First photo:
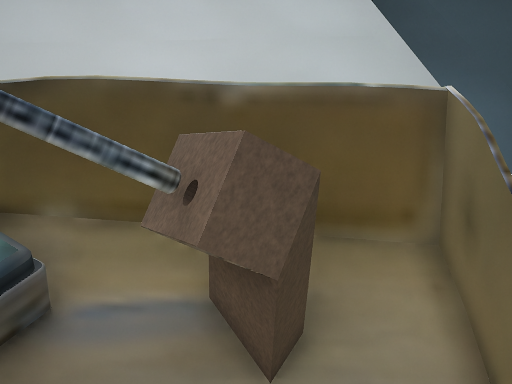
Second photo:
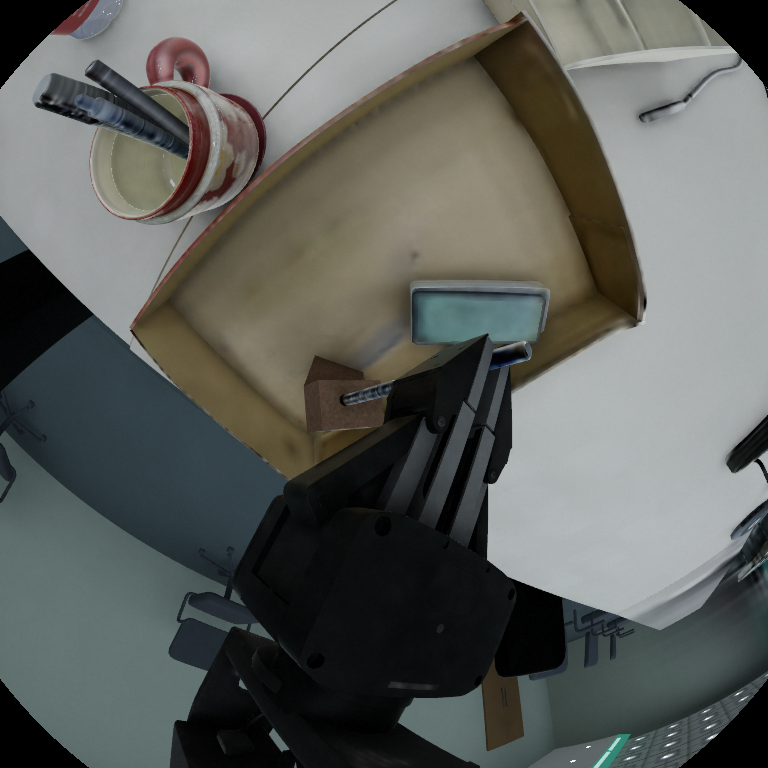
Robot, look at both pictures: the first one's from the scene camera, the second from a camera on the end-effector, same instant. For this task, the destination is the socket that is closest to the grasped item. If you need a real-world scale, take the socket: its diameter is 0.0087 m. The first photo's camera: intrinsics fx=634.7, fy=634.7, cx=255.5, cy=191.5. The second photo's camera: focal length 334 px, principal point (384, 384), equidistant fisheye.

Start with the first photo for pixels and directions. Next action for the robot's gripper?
Swing the grasped item's back end 4° toward the camera, pivoting on its leading end. Move the grasped item 0.9 mm down in the image and 1.5 mm away from the camera. Then slide it straight in.
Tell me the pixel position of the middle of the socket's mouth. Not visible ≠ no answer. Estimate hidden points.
(190, 192)
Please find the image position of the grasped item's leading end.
(176, 183)
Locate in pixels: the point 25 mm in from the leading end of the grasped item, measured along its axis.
(97, 148)
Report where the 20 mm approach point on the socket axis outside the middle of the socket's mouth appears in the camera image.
(131, 165)
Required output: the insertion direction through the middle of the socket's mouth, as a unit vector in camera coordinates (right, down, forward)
[0.81, 0.39, 0.44]
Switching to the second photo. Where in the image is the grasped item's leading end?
(347, 400)
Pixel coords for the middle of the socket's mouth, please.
(344, 400)
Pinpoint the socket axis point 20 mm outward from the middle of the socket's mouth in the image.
(359, 395)
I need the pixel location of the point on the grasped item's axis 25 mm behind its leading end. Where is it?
(368, 394)
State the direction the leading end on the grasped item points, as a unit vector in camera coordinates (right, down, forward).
[-0.62, 0.19, 0.76]
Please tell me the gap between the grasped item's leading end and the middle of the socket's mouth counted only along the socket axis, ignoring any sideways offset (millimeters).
5.8 mm
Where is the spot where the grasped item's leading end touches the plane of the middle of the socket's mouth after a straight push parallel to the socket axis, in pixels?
(343, 401)
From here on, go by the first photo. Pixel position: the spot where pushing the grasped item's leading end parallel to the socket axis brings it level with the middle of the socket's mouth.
(193, 190)
